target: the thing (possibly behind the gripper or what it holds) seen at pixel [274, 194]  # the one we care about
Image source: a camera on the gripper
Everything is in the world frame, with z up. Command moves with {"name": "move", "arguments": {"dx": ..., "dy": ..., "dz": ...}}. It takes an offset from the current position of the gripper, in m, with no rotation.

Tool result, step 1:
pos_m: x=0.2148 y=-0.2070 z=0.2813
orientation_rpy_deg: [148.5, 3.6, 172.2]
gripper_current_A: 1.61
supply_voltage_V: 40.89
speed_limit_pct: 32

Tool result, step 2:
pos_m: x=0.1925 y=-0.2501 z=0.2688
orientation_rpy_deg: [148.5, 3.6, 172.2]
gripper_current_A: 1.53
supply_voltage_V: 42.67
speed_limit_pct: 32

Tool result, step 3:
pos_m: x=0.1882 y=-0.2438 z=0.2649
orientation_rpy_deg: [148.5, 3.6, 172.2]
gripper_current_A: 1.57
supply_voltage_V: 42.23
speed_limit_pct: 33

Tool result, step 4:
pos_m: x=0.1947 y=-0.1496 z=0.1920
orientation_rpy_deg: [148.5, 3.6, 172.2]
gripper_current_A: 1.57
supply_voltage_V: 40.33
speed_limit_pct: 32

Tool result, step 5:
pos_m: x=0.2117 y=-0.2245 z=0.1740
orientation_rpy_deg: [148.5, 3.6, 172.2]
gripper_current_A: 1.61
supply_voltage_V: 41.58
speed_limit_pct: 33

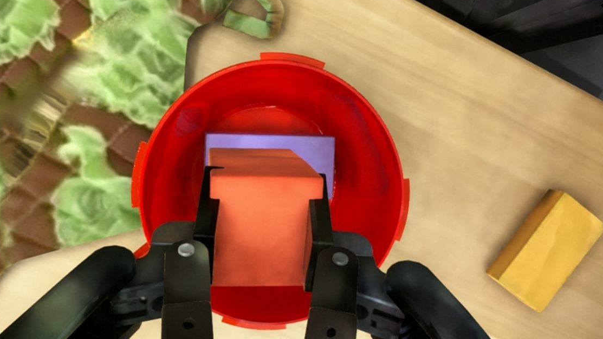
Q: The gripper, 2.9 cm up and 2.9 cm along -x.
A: {"name": "move", "arguments": {"dx": -0.0290, "dy": 0.0000, "dz": 0.0290}}
